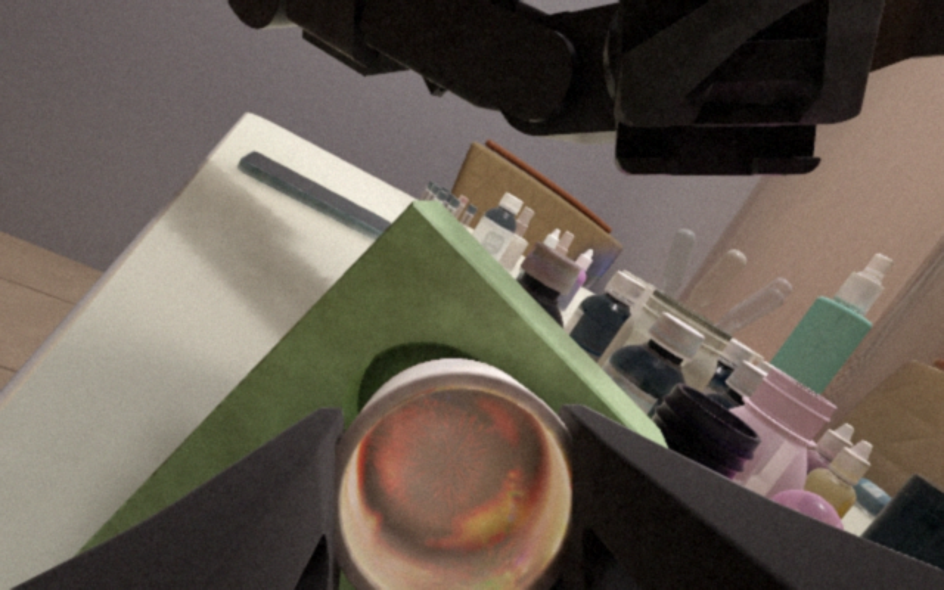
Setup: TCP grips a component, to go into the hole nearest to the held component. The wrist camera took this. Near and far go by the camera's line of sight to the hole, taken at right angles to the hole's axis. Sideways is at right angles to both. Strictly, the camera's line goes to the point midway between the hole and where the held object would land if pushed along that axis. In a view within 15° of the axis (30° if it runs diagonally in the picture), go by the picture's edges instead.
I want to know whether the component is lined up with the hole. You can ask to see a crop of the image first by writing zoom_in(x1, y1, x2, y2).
zoom_in(190, 80, 700, 590)
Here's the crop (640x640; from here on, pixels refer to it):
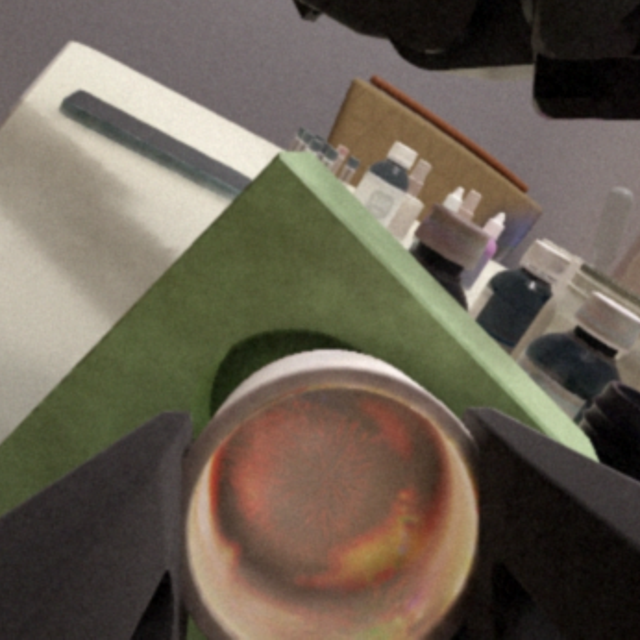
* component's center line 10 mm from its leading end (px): (331, 506)
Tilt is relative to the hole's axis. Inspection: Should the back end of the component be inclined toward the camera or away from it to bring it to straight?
The back end should be inclined 11° away from the camera.
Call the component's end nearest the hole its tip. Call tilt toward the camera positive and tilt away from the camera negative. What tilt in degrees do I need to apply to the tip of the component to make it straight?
+11°
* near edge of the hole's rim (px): (346, 342)
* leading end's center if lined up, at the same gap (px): (261, 499)
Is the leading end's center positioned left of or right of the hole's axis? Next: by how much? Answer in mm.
5.2 mm right
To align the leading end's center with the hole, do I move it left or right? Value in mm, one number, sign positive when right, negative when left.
-5.2
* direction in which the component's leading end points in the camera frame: [-0.08, -0.05, 1.00]
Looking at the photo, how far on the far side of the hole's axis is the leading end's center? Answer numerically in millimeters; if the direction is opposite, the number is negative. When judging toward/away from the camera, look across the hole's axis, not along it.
-6.5
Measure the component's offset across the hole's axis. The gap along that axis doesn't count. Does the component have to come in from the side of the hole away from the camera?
No
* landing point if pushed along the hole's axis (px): (351, 418)
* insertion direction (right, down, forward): [0.15, -0.15, 0.98]
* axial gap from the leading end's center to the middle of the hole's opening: 17.3 mm
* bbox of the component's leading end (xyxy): [199, 347, 451, 596]
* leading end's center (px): (327, 473)
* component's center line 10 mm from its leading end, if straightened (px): (308, 516)
